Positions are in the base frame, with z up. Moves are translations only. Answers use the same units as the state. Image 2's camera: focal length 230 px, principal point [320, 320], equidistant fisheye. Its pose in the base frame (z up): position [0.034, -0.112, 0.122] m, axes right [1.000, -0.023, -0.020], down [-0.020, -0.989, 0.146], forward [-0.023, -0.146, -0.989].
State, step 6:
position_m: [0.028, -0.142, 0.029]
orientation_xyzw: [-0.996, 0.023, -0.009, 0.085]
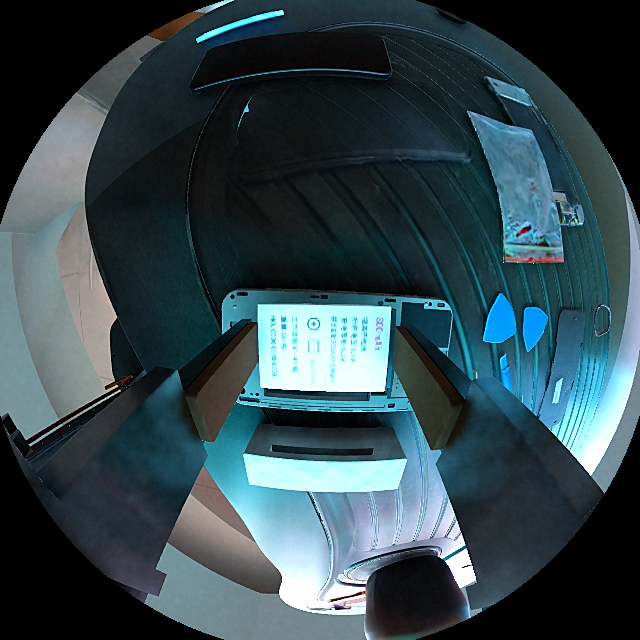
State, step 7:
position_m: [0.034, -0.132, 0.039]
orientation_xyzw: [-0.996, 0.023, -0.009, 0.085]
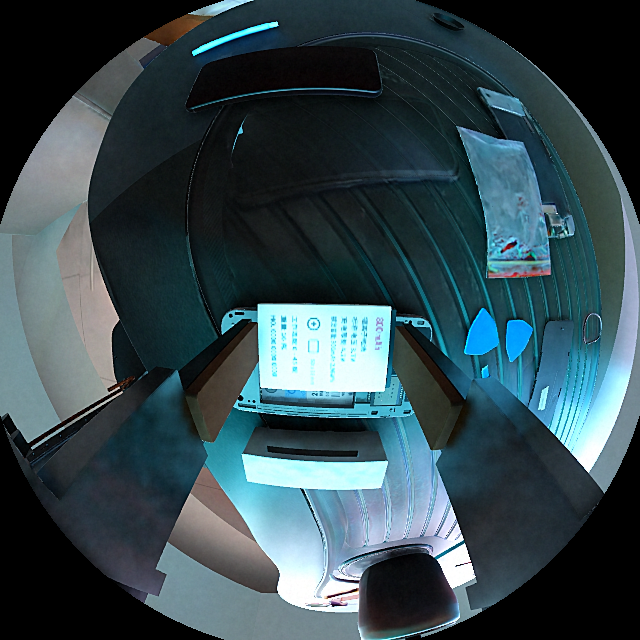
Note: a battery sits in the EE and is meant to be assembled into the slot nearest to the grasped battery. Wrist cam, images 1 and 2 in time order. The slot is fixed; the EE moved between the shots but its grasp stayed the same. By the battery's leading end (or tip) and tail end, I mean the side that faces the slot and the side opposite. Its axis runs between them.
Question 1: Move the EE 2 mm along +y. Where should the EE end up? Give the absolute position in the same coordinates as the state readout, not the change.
[0.034, -0.130, 0.039]
